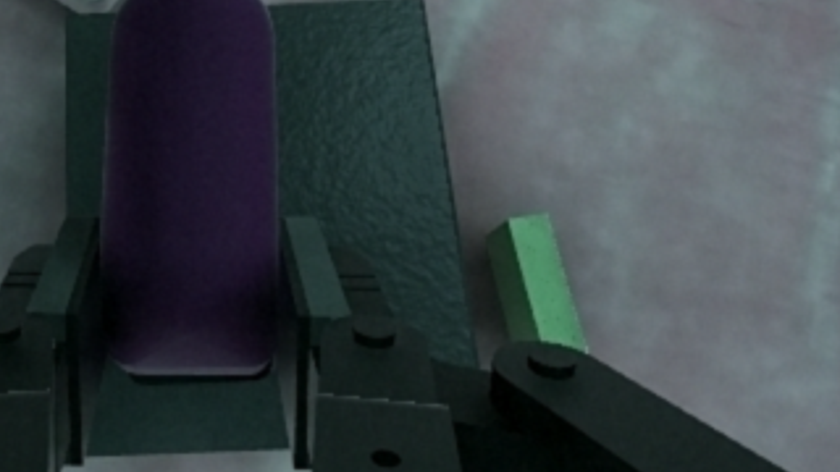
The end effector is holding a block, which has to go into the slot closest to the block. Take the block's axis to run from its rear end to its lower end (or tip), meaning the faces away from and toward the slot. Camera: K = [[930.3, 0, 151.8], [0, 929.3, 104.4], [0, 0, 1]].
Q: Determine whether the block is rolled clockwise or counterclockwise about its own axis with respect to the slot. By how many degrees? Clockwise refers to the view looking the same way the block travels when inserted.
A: Clockwise, 3°
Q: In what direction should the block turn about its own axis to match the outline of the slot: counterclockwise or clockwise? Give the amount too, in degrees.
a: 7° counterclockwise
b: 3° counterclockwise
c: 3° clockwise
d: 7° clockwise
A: b
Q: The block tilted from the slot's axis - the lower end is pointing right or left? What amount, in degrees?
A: Right, 1°
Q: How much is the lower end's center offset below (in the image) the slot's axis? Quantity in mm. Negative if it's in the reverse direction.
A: +2
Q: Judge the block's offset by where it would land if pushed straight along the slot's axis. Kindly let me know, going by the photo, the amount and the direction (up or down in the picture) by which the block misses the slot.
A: Down, 2 mm
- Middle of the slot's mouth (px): x=192, y=216
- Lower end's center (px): x=192, y=193
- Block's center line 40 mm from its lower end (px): x=189, y=121
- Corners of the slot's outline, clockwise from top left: x=115, y=72, x=254, y=65, x=279, y=380, x=123, y=386
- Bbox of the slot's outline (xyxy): [115, 65, 279, 386]
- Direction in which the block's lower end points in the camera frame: [0.05, 0.35, 0.94]
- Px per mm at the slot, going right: 4.8
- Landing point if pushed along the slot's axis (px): x=192, y=225
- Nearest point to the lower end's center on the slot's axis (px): x=193, y=184
